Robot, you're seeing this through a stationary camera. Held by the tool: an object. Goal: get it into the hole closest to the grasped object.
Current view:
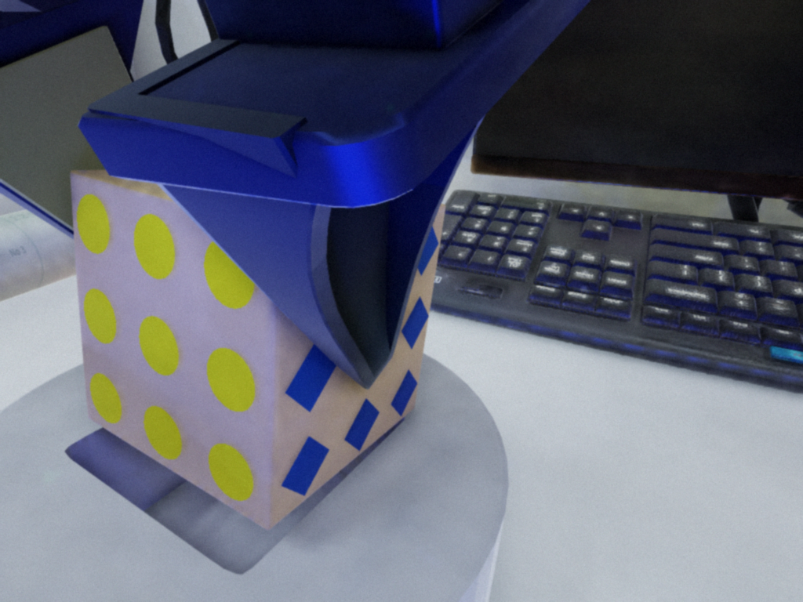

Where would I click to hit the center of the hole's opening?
(248, 430)

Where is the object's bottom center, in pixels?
(265, 415)

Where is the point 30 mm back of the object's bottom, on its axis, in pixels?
(269, 305)

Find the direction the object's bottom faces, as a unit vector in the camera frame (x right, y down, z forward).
[-0.12, 0.94, 0.33]

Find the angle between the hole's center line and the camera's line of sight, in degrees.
53°

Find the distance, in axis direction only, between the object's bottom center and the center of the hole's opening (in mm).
4.1 mm

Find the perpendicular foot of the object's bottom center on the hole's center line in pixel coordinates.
(247, 417)

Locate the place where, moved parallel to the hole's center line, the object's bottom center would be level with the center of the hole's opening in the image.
(266, 428)

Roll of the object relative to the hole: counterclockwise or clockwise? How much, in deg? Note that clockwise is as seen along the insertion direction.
counterclockwise, 1°

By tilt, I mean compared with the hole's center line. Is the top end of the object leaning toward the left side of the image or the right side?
Right side

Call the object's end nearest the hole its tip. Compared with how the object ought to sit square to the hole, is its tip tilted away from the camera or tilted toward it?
Toward it

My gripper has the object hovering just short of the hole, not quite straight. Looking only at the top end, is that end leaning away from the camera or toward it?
Away from the camera.

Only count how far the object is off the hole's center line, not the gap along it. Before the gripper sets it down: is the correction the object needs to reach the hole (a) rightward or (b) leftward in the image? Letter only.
b

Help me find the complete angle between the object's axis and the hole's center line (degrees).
6°
